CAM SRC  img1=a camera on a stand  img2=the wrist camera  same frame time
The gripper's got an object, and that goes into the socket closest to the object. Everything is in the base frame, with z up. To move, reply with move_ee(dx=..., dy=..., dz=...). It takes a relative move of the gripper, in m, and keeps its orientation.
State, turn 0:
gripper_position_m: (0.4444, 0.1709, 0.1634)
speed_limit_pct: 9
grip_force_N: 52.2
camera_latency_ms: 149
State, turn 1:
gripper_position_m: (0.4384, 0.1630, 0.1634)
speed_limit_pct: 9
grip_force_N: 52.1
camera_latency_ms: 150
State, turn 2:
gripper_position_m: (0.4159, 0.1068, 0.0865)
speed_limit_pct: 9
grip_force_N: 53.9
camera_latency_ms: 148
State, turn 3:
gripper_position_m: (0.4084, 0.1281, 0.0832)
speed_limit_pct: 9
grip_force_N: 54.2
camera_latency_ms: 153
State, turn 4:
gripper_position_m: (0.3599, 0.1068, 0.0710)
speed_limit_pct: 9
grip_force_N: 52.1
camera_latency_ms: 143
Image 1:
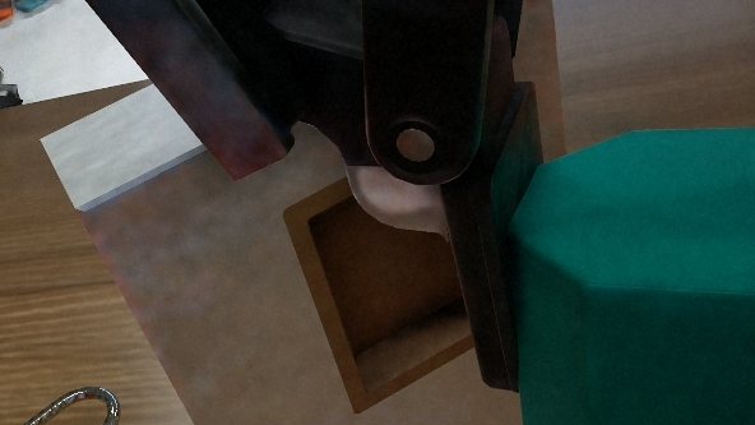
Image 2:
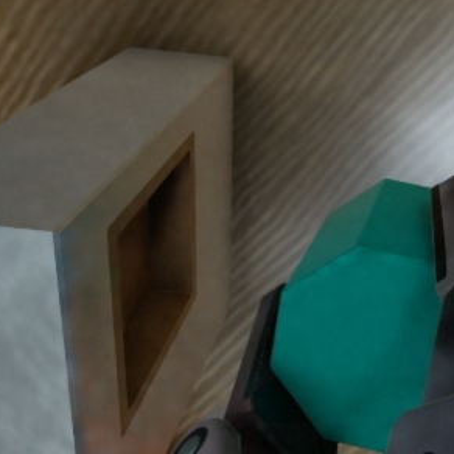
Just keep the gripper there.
move_ee(dx=0.0000, dy=0.0000, dz=0.0000)
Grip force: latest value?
52.1 N
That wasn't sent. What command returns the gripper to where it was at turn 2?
move_ee(dx=0.0560, dy=0.0000, dz=0.0155)
